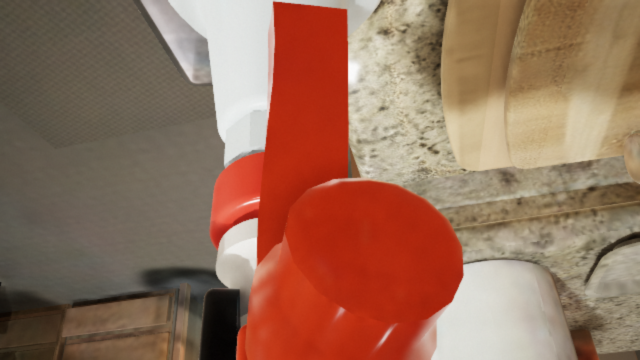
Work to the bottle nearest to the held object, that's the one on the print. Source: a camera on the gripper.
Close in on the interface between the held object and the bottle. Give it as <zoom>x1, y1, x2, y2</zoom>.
<zoom>130, 10, 480, 360</zoom>
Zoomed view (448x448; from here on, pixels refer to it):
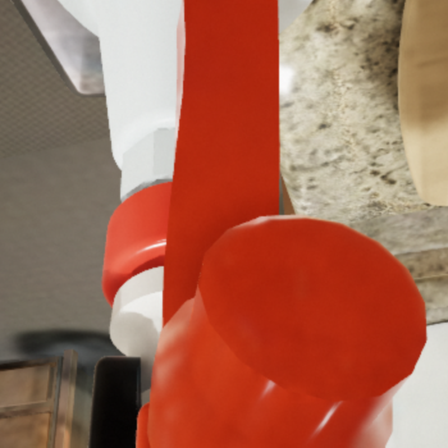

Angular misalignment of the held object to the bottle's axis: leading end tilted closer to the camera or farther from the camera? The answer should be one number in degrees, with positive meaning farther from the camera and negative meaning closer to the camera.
11

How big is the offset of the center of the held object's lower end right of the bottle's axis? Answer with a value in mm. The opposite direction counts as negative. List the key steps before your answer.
Leading end at [187, 237], bottle at [185, 209]
Gap along the axis ≈ 5.2 mm
Pushed straight on, it lands at [186, 216]
Its miss has a component of 1.3 px right
Scale that way ≈ 4.73 px/mm
Offset = 1.3 / 4.73 = 0.3 mm
=> 0.3

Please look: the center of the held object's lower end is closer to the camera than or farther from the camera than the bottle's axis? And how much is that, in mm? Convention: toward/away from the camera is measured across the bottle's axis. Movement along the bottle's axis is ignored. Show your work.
Leading end at [187, 237], bottle at [185, 209]
Gap along the axis ≈ 5.2 mm
Pushed straight on, it lands at [186, 216]
Its miss has a component of 7.2 px farther from the camera
Scale that way ≈ 2.53 px/mm
Offset = 7.2 / 2.53 = 2.8 mm
=> 2.8 mm farther
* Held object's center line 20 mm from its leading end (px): [187, 316]
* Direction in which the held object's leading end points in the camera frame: [-0.06, -0.73, 0.69]
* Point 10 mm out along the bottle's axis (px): [185, 250]
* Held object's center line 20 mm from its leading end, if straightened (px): [187, 326]
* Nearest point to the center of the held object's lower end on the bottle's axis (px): [185, 230]
